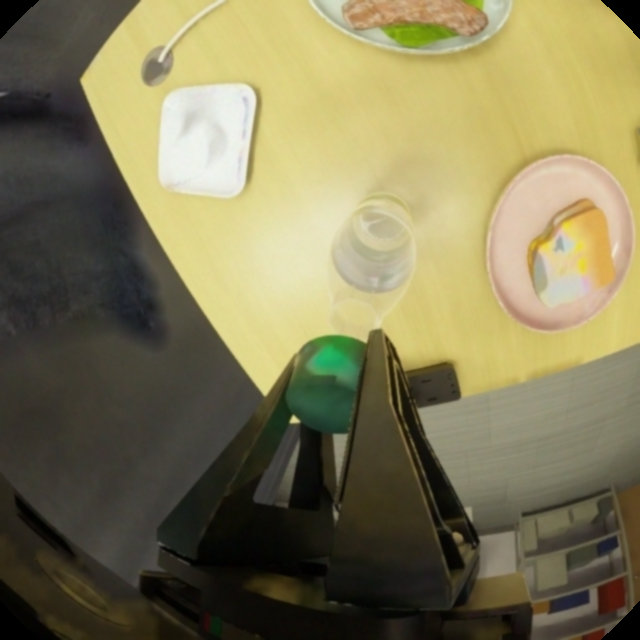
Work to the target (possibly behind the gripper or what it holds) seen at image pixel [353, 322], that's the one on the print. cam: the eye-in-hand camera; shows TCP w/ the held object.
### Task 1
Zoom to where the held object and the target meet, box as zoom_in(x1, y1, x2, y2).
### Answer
zoom_in(230, 270, 420, 460)
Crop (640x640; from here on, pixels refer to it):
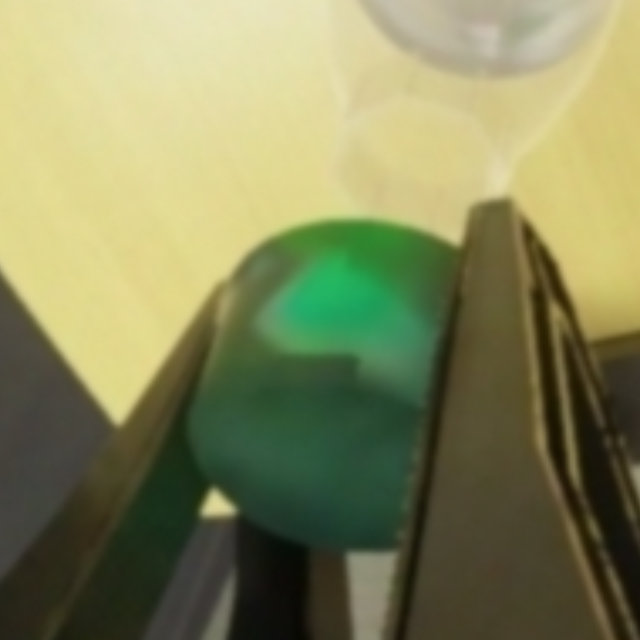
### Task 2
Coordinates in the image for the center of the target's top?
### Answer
(415, 176)
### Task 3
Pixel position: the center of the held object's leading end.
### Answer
(368, 334)
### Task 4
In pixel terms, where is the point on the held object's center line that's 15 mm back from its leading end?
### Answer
(347, 447)
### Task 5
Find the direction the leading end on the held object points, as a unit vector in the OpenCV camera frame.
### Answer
[0.18, -0.60, 0.78]
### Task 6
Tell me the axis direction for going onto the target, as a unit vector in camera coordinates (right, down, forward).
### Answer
[0.26, -0.53, 0.81]
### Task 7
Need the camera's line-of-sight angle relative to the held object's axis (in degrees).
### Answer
47 degrees
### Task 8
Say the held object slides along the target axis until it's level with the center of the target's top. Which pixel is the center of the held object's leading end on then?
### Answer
(422, 162)
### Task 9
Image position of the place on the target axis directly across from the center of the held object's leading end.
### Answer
(360, 349)
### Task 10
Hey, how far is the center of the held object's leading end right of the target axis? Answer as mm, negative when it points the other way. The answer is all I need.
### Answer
+0.4
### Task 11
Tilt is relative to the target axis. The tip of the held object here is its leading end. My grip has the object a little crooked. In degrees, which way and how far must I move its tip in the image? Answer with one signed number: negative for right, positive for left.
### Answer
-5°
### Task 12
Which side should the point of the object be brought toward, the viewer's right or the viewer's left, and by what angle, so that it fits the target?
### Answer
The viewer's right, 5°
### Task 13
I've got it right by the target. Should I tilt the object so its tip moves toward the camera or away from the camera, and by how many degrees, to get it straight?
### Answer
Tip away from the camera, 3°
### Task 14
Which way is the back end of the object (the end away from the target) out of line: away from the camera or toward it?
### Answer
Away from the camera
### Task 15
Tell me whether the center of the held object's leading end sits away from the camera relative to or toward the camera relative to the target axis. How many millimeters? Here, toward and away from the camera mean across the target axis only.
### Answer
toward, 2.4 mm
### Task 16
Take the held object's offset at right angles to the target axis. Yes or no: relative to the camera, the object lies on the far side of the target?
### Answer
No
